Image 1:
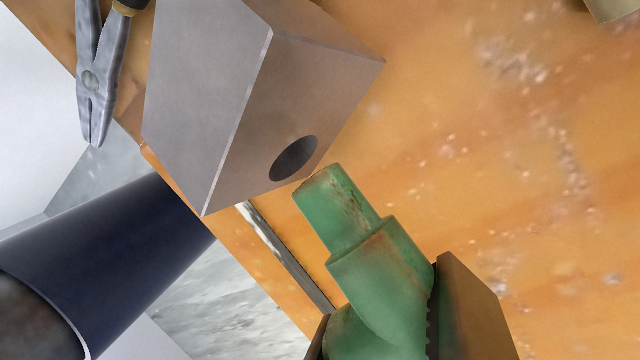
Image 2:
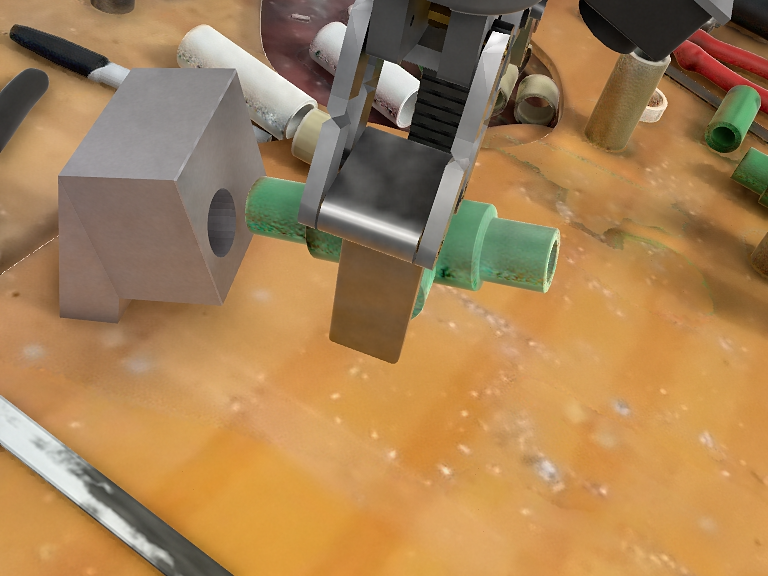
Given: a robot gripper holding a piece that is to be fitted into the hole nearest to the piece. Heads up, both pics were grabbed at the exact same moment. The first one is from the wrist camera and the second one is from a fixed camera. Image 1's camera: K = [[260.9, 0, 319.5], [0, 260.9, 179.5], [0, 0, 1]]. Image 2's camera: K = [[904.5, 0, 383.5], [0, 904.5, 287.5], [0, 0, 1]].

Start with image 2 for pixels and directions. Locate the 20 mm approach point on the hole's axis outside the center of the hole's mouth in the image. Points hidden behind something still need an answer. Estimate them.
(277, 225)
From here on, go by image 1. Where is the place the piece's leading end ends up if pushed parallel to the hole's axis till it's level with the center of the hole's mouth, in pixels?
(290, 153)
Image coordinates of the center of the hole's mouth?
(294, 159)
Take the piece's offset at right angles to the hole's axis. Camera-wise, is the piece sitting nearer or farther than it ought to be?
nearer
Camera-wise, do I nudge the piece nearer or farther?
farther
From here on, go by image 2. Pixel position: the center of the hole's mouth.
(222, 223)
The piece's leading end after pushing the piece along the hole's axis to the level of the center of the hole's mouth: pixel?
(222, 203)
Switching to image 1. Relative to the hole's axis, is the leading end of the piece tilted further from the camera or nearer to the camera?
Nearer
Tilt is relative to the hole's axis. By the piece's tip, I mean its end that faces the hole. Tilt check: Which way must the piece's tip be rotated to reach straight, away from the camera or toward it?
The tip must be rotated 6° away from the camera.
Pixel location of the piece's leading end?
(314, 179)
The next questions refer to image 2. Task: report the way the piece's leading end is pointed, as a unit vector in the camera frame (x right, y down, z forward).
[-0.93, -0.19, 0.32]
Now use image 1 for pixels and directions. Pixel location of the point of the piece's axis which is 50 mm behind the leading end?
(410, 308)
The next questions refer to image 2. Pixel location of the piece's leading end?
(259, 205)
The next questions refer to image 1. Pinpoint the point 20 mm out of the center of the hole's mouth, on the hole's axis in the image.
(330, 197)
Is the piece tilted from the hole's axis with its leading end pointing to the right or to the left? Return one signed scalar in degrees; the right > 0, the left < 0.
6
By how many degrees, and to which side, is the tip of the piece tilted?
6° to the right
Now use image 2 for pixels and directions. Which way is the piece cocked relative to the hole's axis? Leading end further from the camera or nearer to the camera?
Further
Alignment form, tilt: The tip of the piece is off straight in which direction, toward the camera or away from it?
The tip is off straight by 6° away from the camera.
